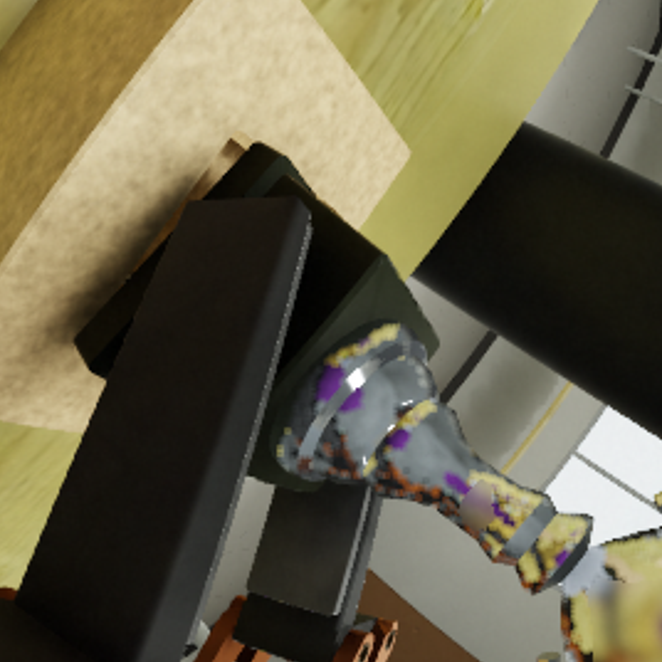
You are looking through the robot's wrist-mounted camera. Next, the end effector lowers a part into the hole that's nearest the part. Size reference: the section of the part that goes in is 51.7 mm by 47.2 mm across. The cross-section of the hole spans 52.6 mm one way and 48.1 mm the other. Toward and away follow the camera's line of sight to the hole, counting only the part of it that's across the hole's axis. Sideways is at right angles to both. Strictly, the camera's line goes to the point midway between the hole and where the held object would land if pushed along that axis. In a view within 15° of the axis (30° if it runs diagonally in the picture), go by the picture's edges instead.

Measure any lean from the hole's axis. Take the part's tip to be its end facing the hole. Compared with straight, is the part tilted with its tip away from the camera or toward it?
It's tilted with its tip away from the camera.

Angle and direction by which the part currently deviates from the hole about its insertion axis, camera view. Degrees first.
10° clockwise

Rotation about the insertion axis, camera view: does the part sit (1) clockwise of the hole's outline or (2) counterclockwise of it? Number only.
1

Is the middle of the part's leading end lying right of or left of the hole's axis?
Left

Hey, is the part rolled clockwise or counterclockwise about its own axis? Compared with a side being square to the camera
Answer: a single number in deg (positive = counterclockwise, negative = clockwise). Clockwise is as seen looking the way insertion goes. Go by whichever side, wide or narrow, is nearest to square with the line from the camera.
2
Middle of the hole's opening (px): [226, 279]
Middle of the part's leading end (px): [228, 297]
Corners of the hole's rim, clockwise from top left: [237, 127], [345, 218], [219, 383], [73, 350]
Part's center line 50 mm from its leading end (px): [411, 450]
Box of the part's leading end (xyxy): [68, 137, 347, 414]
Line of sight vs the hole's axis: 53°
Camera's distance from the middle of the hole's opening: 11.9 cm
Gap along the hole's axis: 3.8 mm
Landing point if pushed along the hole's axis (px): [218, 286]
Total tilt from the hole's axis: 6°
